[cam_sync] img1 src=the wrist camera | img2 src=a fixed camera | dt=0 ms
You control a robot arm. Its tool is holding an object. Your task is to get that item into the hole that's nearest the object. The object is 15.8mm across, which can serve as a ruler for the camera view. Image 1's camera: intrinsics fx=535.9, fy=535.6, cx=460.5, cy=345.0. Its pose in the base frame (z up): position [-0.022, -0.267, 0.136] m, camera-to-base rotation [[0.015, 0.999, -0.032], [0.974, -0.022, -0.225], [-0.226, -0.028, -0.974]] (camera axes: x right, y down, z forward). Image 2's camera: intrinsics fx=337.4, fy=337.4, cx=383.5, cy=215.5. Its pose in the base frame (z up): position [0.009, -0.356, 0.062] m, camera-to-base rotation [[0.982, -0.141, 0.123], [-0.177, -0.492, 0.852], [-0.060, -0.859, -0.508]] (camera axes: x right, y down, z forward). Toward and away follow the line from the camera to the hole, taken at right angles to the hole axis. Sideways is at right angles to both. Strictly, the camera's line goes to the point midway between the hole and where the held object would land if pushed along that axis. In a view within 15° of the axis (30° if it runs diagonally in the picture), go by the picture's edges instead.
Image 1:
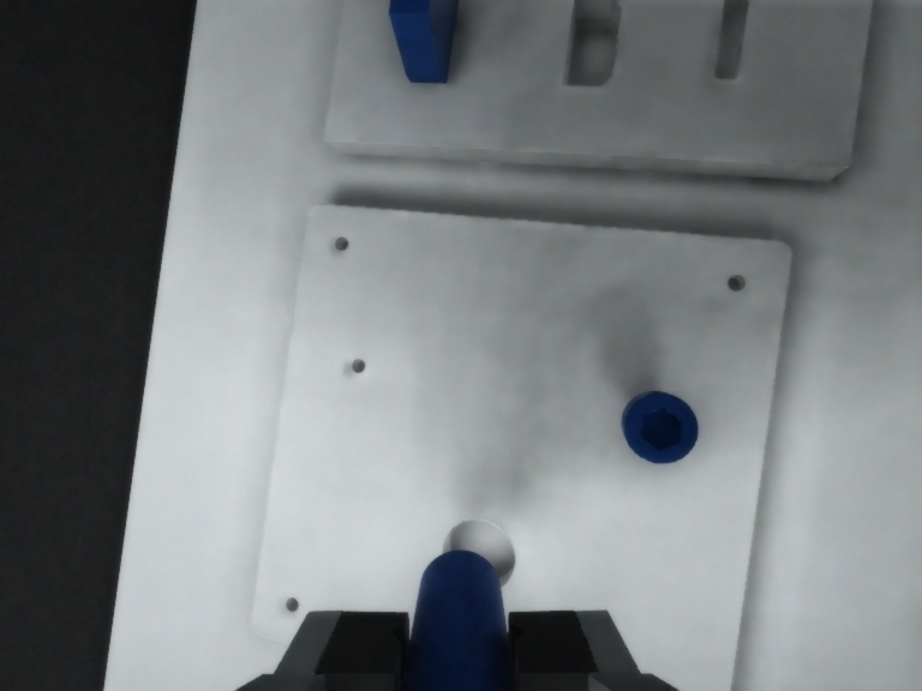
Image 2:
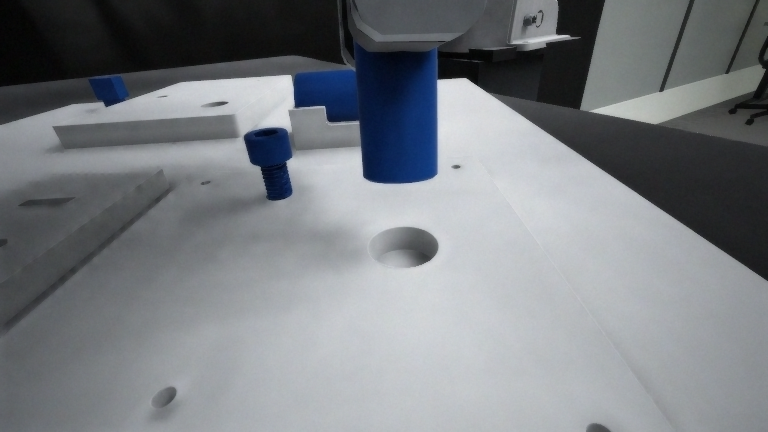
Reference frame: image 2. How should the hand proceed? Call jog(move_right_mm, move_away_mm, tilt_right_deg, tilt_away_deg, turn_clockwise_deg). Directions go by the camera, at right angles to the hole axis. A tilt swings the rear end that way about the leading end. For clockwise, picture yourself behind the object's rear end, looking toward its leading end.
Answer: jog(0.0, 0.0, 0, -13, 0)
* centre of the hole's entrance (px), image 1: (478, 556)
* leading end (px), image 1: (460, 589)
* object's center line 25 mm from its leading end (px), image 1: (458, 667)
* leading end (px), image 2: (400, 176)
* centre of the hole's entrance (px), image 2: (402, 245)
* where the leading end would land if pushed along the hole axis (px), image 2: (402, 245)
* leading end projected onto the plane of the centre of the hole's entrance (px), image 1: (478, 556)
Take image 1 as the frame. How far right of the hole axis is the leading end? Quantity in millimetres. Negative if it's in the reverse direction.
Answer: 0
